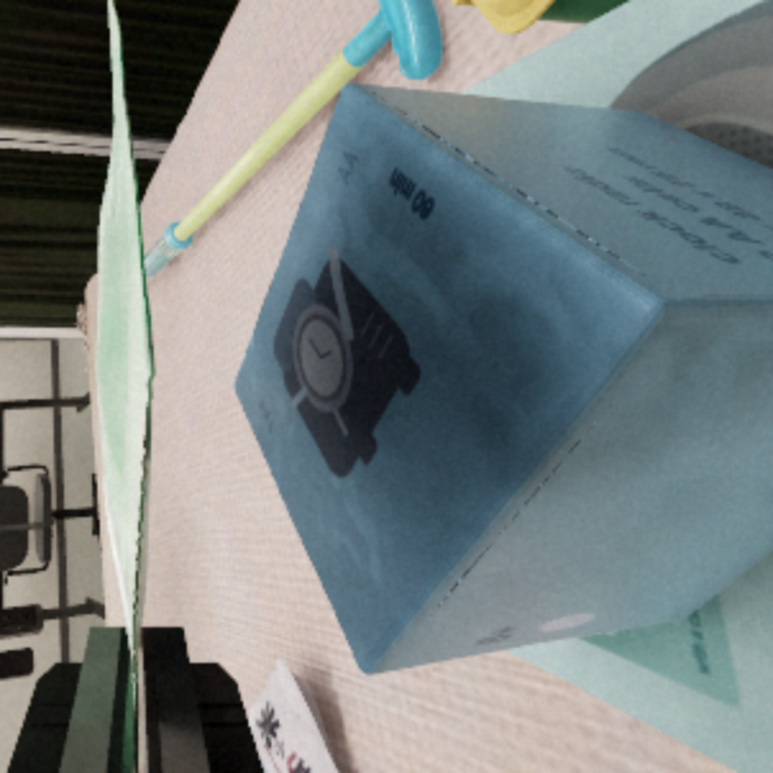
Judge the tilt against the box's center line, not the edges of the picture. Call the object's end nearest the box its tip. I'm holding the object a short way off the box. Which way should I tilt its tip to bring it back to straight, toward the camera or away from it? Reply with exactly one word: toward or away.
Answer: away
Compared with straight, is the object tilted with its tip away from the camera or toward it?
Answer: It's tilted with its tip toward the camera.
